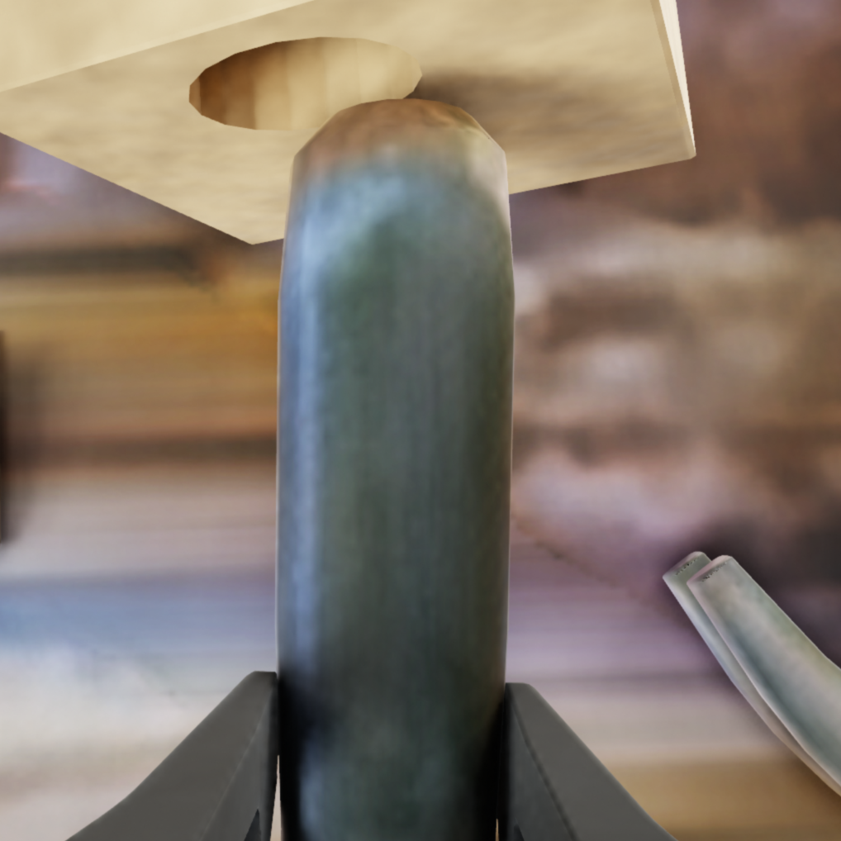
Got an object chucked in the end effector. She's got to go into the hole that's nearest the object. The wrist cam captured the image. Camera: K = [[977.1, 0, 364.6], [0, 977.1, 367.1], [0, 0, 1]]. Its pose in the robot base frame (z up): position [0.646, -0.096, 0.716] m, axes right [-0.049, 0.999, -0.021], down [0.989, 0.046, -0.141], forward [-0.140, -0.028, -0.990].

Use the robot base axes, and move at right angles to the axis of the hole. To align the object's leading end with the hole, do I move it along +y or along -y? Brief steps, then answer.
Move right ≈ -11.2 mm, along [-0.13, 0.99, 0.00]
Move to the far side ≈ -0.3 mm, along [0.00, 0.00, -1.00]
y: -11.2 × 0.99 + -0.3 × 0.0 = -11.1 mm
Answer: -y
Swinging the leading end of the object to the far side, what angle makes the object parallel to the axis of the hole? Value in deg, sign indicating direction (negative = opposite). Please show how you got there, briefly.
If it were straight, the object would be seen about 68° from end-on
It's seen about 67° from end-on
Its tail end leans 68 - 67 = 1° to the near side, so its leading end points to the far side
Answer: -1
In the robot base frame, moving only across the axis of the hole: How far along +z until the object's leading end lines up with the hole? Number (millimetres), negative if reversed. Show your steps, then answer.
Move right ≈ -11.2 mm, along [-0.13, 0.99, 0.00]
Move to the far side ≈ -0.3 mm, along [0.00, 0.00, -1.00]
z: -11.2 × 0.0 + -0.3 × -1.0 = 0.3 mm
Answer: 0.3
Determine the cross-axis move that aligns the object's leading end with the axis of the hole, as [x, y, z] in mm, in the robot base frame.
[1.4, -11.1, 0.3]
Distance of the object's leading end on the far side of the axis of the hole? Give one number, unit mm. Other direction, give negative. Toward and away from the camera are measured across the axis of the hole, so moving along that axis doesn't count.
0.3
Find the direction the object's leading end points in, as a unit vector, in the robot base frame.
[-1.00, -0.03, -0.03]
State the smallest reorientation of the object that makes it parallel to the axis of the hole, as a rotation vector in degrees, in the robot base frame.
[0, 1, 6]
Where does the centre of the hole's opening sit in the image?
[304, 88]
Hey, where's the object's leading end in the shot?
[397, 127]
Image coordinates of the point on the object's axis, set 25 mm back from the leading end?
[394, 325]
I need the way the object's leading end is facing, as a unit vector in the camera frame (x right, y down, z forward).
[0.02, -0.99, 0.17]
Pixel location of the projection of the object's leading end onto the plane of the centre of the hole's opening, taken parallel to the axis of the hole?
[393, 82]
